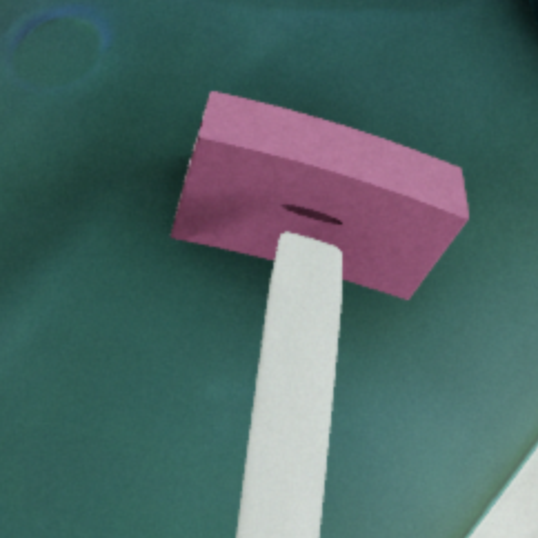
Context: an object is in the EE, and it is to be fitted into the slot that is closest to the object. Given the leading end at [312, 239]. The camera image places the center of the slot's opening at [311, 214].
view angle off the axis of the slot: 38°
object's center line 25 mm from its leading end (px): [304, 306]
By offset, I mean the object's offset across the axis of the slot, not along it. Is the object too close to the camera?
Yes.
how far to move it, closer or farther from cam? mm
farther, 10 mm
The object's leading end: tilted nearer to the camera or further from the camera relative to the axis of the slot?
nearer
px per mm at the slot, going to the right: 3.5
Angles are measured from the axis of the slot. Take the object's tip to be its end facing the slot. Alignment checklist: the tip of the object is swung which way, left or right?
right
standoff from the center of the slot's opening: 0.024 m
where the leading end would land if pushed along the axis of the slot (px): [315, 188]
